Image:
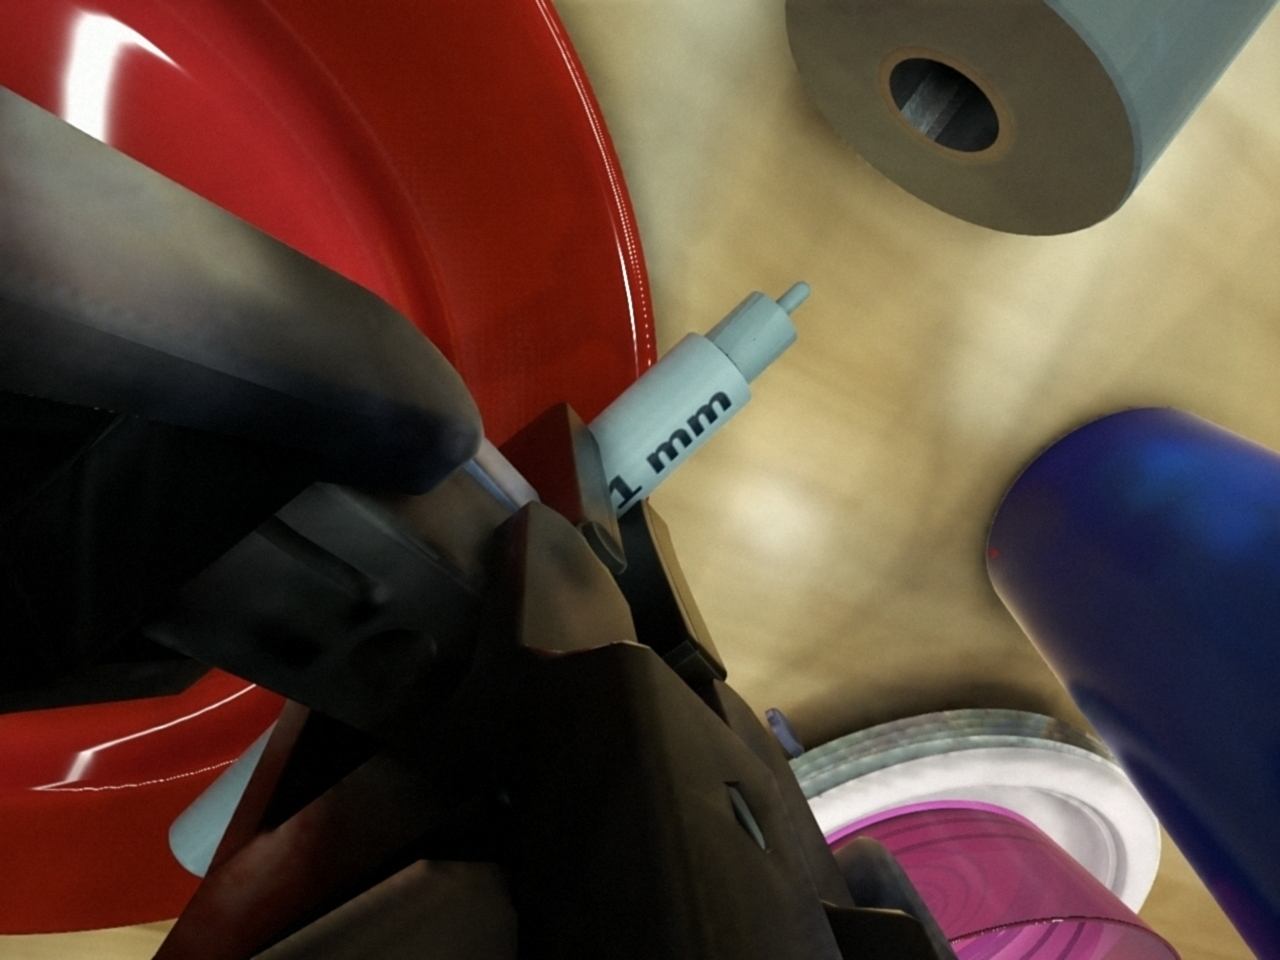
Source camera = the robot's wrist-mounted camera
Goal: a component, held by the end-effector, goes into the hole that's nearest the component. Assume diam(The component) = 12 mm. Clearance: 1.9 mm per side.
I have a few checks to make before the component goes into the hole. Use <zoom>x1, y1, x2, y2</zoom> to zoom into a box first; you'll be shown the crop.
<zoom>500, 0, 1120, 620</zoom>
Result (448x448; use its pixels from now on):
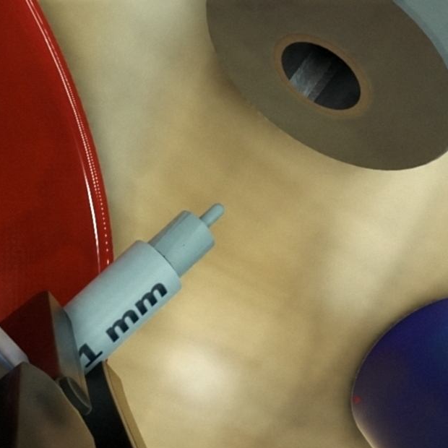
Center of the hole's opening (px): [319, 77]
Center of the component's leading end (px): [222, 205]
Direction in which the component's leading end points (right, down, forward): [0.73, -0.68, 0.11]
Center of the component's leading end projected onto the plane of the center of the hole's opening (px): [308, 91]
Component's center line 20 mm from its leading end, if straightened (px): [156, 292]
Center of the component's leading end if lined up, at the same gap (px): [228, 197]

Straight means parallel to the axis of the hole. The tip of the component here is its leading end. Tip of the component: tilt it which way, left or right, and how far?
10° to the left

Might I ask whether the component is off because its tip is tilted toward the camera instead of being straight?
No

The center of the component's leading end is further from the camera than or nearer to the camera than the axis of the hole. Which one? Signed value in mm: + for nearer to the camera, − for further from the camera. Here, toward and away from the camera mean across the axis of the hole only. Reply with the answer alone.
-5.8

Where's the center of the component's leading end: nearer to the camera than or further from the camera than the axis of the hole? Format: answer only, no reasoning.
Further
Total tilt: 12°
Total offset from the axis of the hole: 5.8 mm
